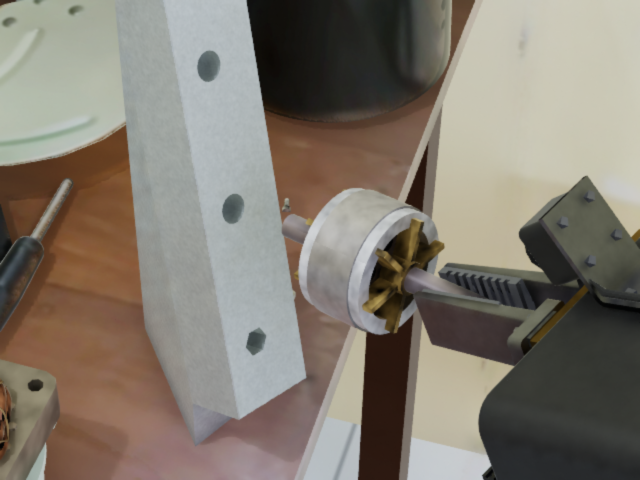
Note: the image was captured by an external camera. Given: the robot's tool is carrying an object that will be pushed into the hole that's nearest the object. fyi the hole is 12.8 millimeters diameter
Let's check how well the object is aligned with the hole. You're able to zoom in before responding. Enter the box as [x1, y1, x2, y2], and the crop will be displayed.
[160, 160, 370, 370]
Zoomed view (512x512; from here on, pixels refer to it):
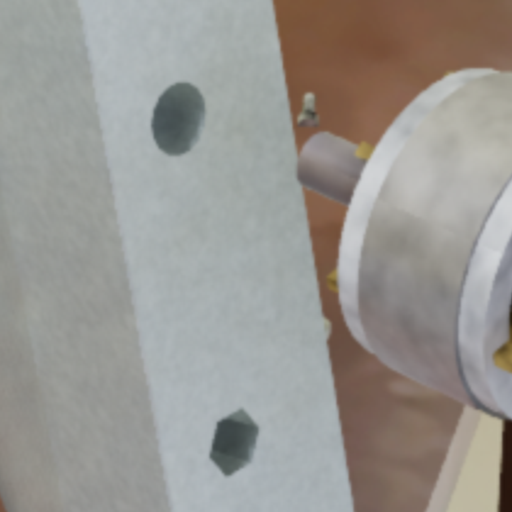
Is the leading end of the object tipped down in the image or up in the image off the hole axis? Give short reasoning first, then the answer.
Leading end at (315, 159)
30 mm back along its center line: (453, 220)
If it were straight, that would be at (447, 190)
The difference has a component of 27.8 px down in the image
At about 6.16 px/mm, that's 27.8 / 6.16 = 4.5 mm
Its tail end leans asin(4.5 / 30) = 9° that way, so its leading end points up in the image
Final answer: up
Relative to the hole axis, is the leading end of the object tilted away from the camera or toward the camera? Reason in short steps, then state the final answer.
If it were straight, the object would be seen about 47° from end-on
It's seen about 55° from end-on
Its tail end leans 55 - 47 = 8° away from the camera, so its leading end points toward the camera
Final answer: toward
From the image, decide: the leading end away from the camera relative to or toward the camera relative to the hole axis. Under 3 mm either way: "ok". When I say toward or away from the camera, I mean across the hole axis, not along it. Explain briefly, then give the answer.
Leading end at (315, 159), hole at (178, 119)
Gap along the axis ≈ 35.5 mm
Pushed straight in, it lands at (169, 125)
Its miss has a component of 7.4 px toward the camera
Scale that way ≈ 4.1 px/mm
Offset = 7.4 / 4.1 = 1.8 mm
Final answer: ok
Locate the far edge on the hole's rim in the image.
(204, 125)
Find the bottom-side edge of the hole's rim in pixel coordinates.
(170, 155)
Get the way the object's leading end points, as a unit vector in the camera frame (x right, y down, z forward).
[-0.76, -0.33, 0.56]
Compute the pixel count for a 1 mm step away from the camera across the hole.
4.1
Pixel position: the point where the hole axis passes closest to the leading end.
(325, 152)
